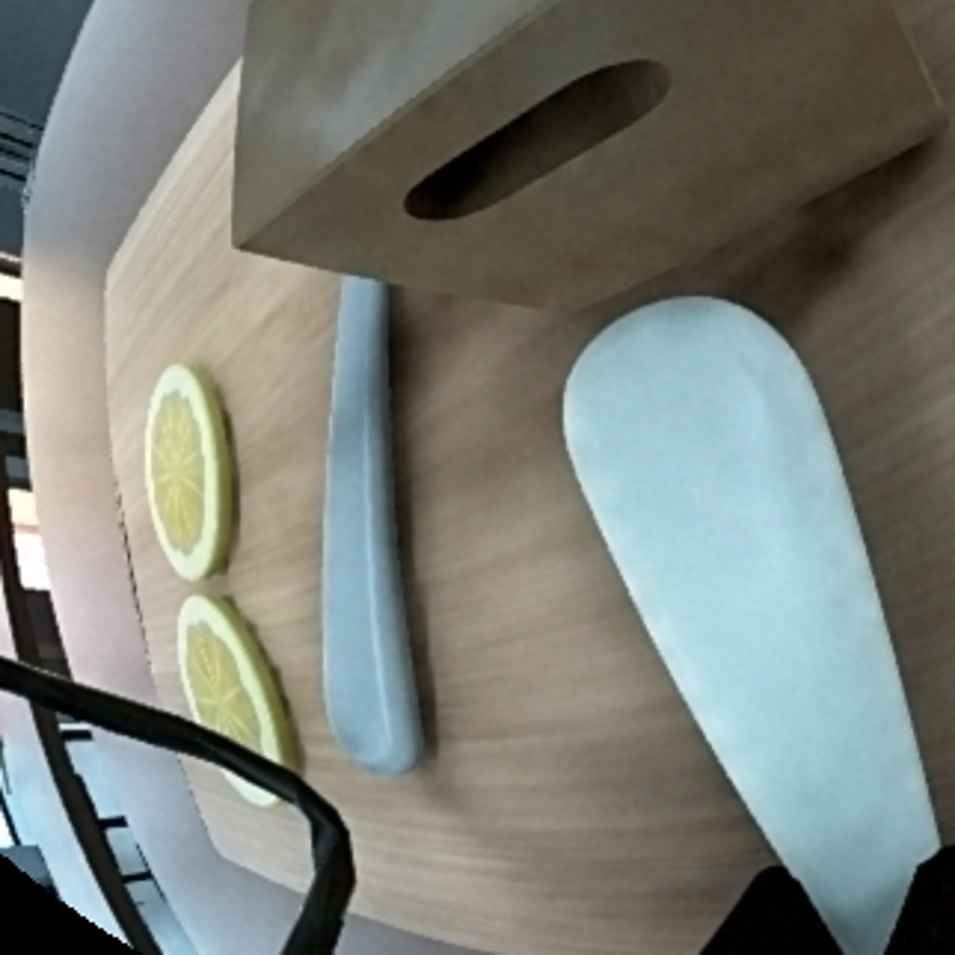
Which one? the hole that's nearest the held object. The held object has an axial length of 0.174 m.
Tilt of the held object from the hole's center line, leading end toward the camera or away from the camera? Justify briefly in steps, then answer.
Leading end at [639, 309]
50 mm back along its center line: [823, 776]
If it were straight, that would be at [795, 813]
The difference has a component of 23.5 px away from the camera
At about 4.68 px/mm, that's 23.5 / 4.68 = 5.0 mm
Its back end leans asin(5.0 / 50) = 6° that way, so its leading end points toward the camera
Answer: Toward
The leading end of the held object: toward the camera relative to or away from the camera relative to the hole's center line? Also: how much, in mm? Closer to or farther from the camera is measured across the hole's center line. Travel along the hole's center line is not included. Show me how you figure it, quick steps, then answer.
Leading end at [639, 309], hole at [526, 151]
Gap along the axis ≈ 9.1 mm
Pushed straight in, it lands at [614, 219]
Its miss has a component of 85.3 px away from the camera
Scale that way ≈ 5.17 px/mm
Offset = 85.3 / 5.17 = 16.5 mm
Answer: Away, 16.5 mm
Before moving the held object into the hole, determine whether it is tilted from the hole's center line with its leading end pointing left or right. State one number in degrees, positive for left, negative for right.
+4
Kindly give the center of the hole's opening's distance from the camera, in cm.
5.0 cm
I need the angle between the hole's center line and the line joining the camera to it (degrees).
60°
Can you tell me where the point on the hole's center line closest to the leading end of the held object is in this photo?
[551, 266]
